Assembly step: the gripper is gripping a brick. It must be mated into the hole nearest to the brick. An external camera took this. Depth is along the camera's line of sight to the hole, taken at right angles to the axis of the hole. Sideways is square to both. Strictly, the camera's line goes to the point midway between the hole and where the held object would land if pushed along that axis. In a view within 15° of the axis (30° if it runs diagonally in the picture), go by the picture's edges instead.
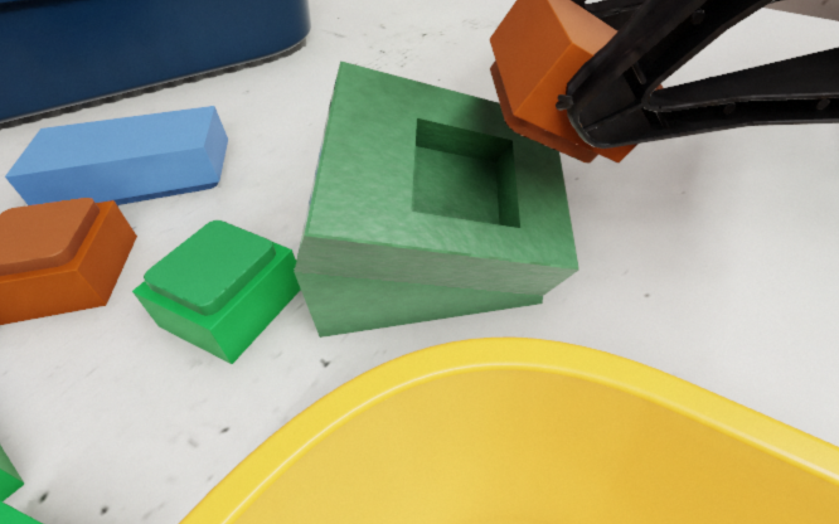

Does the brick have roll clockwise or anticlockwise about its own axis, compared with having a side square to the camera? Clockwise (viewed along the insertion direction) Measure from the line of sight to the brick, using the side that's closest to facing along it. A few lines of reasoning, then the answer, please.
Across its leading end, its midline runs from (495, 93) to (577, 132)
Square to the camera, that would run from (498, 80) to (579, 149)
So it's rolled about 35° anticlockwise
Answer: anticlockwise
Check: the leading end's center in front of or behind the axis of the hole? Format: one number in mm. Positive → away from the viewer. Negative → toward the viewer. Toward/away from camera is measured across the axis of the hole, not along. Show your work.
Leading end at (539, 114), hole at (467, 171)
Gap along the axis ≈ 38.5 mm
Pushed straight in, it lands at (480, 191)
Its miss has a component of 8.5 px toward the viewer
Scale that way ≈ 2.52 px/mm
Offset = 8.5 / 2.52 = 3.4 mm
Answer: -3.4
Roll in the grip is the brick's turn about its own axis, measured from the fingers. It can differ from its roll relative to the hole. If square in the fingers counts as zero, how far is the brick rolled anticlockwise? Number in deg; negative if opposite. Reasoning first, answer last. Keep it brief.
Across its leading end, its midline runs from (495, 93) to (577, 132)
Square in the fingers, that would run from (495, 93) to (577, 133)
So it's rolled about 0°
Answer: 0
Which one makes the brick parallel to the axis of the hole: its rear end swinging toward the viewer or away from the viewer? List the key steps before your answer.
If it were straight, the brick would be seen about 50° from end-on
It's seen about 68° from end-on
Its rear end leans 68 - 50 = 18° away from the viewer, so its leading end points toward the viewer
Answer: toward
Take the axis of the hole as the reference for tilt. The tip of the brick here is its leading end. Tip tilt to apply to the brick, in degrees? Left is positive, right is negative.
-3°
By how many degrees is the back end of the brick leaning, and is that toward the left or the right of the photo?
3°, toward the right.
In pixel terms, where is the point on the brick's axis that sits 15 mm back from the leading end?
(577, 69)
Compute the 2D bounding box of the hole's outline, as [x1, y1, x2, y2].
[411, 117, 520, 228]
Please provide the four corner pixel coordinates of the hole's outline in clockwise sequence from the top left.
(416, 117), (512, 140), (520, 228), (411, 211)
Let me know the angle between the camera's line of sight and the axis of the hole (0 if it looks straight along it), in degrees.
40
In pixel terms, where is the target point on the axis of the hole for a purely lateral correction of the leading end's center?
(522, 91)
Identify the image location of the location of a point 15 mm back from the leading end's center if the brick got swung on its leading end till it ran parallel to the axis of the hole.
(570, 73)
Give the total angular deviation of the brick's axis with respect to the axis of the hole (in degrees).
18
